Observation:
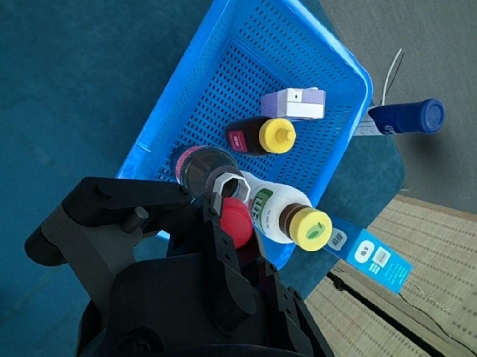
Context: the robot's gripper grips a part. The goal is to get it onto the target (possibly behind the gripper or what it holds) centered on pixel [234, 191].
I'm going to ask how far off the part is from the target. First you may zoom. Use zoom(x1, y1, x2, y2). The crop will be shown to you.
zoom(150, 150, 280, 280)
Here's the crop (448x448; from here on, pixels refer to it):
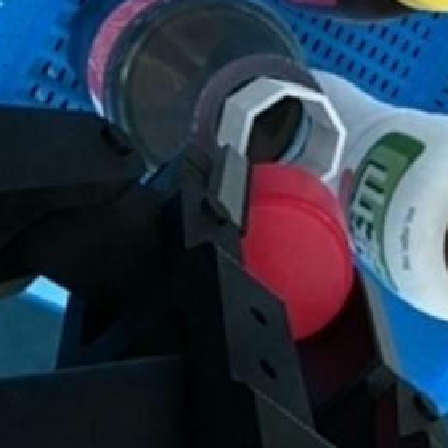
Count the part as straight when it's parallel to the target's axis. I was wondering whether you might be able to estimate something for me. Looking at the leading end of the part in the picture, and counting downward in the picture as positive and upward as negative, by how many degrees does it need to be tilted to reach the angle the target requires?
+4°
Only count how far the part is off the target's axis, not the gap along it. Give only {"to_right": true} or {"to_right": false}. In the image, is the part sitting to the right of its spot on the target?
{"to_right": false}
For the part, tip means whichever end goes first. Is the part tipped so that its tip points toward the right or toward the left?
Its tip points toward the right.
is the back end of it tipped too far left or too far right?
left
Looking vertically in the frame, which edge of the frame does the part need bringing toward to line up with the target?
The top edge
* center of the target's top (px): [293, 144]
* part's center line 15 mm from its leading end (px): [273, 261]
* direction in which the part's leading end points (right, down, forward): [-0.05, -0.23, 0.97]
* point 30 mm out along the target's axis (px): [347, 177]
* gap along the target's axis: 5.8 mm
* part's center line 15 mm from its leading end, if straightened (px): [296, 255]
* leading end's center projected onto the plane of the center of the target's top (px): [264, 223]
